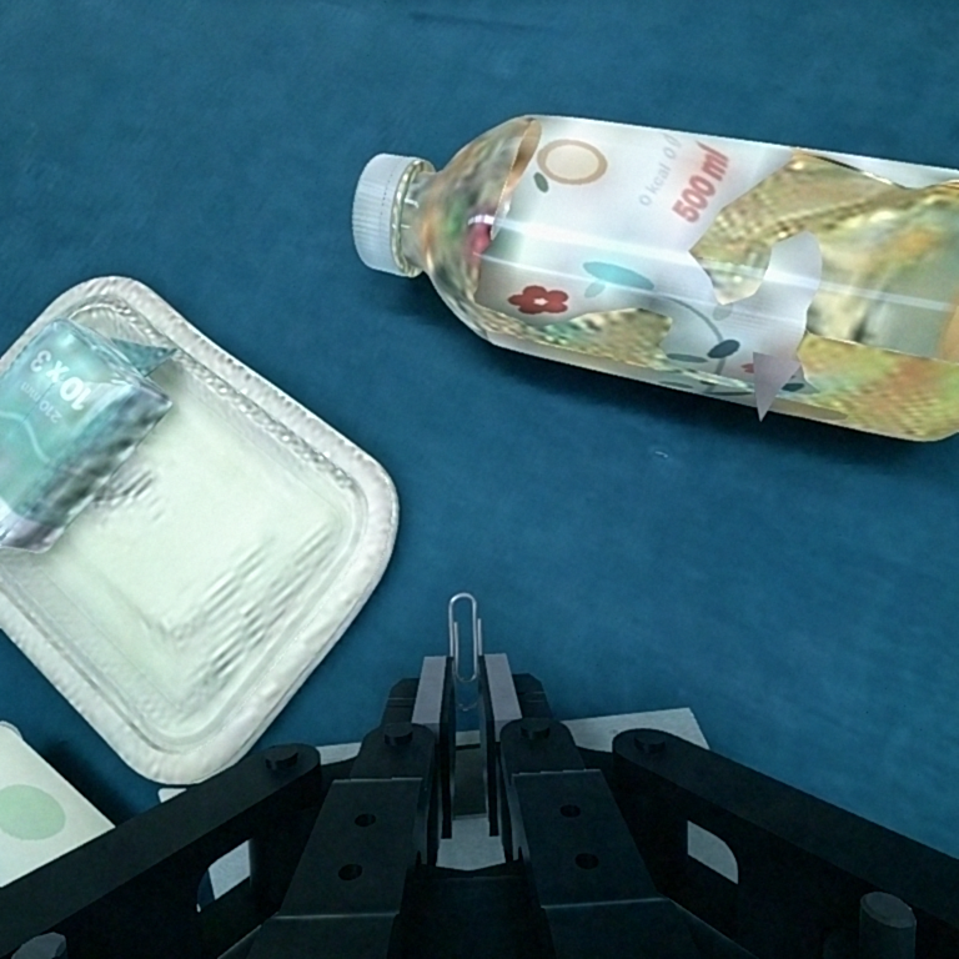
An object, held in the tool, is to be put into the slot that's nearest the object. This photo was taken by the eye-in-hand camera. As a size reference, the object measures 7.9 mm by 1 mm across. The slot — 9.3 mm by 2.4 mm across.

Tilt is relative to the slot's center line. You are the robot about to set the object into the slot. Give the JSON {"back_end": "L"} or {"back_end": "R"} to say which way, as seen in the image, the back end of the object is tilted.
{"back_end": "R"}
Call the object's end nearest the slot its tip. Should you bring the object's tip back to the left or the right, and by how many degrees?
The right, 8°
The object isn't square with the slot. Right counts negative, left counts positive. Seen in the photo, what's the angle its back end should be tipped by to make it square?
8°
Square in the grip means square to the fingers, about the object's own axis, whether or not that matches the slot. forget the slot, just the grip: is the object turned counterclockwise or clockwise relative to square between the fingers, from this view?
counterclockwise
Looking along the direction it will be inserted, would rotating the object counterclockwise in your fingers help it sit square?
No
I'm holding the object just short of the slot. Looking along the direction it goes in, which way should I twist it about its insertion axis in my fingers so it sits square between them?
Clockwise
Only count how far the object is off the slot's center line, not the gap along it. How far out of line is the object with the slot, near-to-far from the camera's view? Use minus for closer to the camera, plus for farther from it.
-5 mm
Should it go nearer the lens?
No
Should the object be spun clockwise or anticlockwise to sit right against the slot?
clockwise
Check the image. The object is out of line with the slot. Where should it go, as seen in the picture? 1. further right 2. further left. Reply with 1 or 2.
2
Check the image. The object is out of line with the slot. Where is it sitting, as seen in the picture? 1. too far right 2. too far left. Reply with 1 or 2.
1
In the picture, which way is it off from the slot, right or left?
right
